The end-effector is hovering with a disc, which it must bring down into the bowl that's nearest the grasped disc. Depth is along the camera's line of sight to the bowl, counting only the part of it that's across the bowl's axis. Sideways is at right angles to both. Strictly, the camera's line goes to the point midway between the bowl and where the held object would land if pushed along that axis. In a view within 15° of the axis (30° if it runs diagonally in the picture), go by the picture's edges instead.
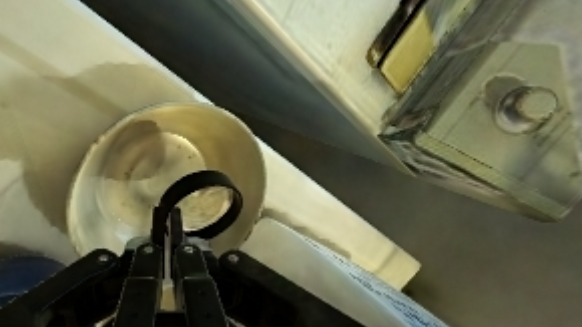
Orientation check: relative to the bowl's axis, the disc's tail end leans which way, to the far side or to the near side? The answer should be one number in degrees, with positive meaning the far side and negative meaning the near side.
14
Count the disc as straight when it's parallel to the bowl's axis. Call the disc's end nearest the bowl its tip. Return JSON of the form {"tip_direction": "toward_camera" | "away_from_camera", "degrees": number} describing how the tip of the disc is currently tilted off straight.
{"tip_direction": "toward_camera", "degrees": 14}
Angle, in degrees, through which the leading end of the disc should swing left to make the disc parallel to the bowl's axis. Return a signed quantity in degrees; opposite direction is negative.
10
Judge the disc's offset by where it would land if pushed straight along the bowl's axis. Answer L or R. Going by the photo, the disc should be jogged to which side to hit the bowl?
L
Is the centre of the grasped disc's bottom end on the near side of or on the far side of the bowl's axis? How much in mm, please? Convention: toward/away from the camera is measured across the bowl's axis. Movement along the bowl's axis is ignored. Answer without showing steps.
near side, 6.8 mm
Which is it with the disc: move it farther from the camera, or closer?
Move it farther from the camera, 6.8 mm.
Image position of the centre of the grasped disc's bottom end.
[196, 201]
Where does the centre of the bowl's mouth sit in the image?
[176, 209]
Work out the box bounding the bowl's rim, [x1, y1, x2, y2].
[71, 105, 264, 289]
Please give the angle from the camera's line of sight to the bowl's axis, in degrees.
35 degrees
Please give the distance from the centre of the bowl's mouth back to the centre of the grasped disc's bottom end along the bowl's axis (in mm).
16.5 mm
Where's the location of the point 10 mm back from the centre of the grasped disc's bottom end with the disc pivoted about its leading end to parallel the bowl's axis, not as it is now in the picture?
[203, 209]
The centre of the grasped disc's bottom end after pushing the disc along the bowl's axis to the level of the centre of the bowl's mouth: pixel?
[186, 190]
